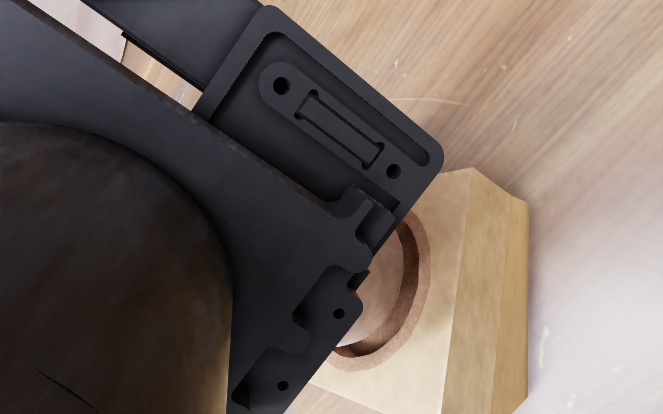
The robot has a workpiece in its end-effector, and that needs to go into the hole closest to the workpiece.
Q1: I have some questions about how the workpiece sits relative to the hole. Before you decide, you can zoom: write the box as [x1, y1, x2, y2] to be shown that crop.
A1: [210, 114, 510, 414]
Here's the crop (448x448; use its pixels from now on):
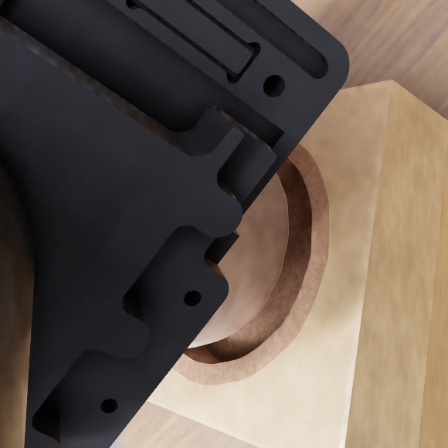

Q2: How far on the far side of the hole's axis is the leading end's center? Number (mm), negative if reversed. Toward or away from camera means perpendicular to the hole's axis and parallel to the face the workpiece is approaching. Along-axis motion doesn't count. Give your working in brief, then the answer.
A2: Leading end at [189, 232], hole at [223, 246]
Gap along the axis ≈ 12.2 mm
Pushed straight in, it lands at [216, 242]
Its miss has a component of 7.7 px away from the camera
Scale that way ≈ 1.97 px/mm
Offset = 7.7 / 1.97 = 3.9 mm
=> 3.9

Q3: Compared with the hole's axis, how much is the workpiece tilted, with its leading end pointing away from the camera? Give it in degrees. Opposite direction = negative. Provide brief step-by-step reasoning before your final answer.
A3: Leading end at [189, 232]
10 mm back along its center line: [172, 227]
If it were straight, that would be at [166, 224]
The difference has a component of 5.8 px towards the camera
At about 1.86 px/mm, that's 5.8 / 1.86 = 3.1 mm
Its tail end leans asin(3.1 / 10) = 18° that way, so its leading end points away from the camera
=> 18

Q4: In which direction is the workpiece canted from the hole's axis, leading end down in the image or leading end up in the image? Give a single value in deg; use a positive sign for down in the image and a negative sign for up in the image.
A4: -1

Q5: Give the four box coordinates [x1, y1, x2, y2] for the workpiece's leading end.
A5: [106, 129, 290, 347]

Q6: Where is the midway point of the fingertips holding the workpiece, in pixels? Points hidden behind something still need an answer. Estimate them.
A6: [74, 171]

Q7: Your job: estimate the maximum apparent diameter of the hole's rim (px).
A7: 227 px

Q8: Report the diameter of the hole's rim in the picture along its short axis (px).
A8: 150 px

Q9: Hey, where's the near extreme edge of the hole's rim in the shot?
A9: [306, 276]

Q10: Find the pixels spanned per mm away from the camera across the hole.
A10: 2.0
